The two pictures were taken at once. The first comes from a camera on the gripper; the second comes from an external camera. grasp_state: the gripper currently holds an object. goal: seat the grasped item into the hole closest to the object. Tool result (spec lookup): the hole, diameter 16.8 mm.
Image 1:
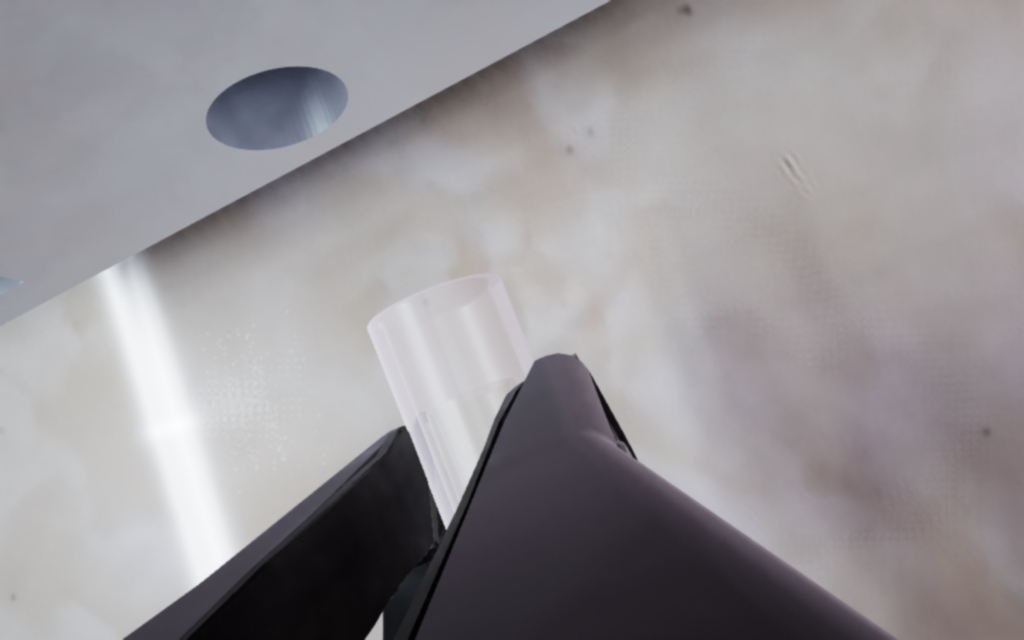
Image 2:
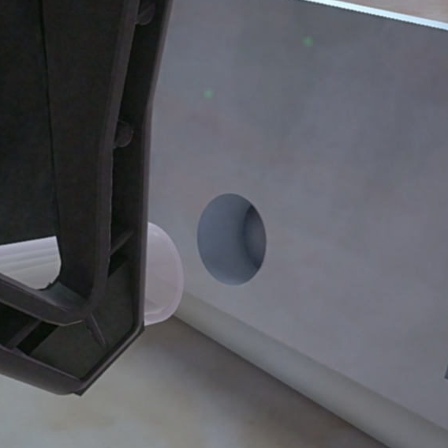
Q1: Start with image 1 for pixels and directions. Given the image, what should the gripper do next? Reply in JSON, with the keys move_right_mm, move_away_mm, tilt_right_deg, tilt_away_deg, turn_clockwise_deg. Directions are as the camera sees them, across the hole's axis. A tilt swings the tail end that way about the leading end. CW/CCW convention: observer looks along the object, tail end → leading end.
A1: {"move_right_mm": -9.2, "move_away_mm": 4.2, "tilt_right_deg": -1, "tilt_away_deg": -4, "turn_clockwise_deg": 0}
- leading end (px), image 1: (434, 302)
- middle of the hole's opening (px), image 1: (279, 111)
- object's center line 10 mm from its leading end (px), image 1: (468, 390)
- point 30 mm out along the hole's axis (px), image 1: (357, 342)
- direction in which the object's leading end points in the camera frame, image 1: [-0.37, -0.91, 0.16]
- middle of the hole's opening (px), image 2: (230, 239)
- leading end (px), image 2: (148, 271)
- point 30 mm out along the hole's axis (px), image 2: (103, 252)
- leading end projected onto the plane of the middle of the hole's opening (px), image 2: (272, 255)
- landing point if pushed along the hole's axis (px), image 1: (348, 68)
